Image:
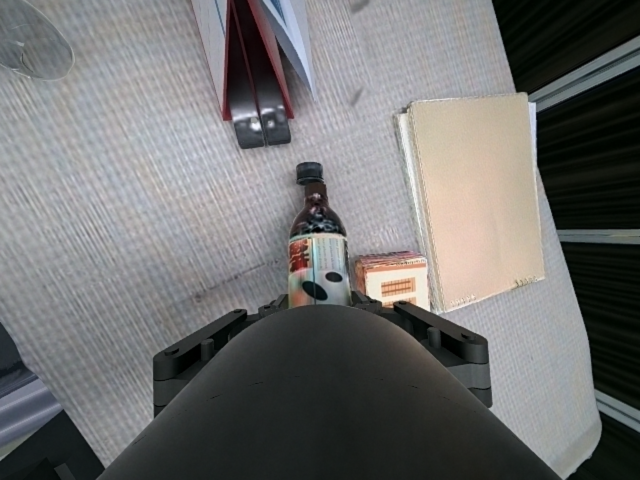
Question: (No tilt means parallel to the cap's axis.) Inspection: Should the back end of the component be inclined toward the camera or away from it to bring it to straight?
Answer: The back end should be inclined 15° away from the camera.
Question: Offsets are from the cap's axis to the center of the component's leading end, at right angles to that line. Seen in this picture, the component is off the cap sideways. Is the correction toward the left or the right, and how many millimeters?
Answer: Toward the left, 6.0 mm
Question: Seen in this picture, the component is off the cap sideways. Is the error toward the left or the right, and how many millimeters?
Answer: Toward the right, 6.0 mm
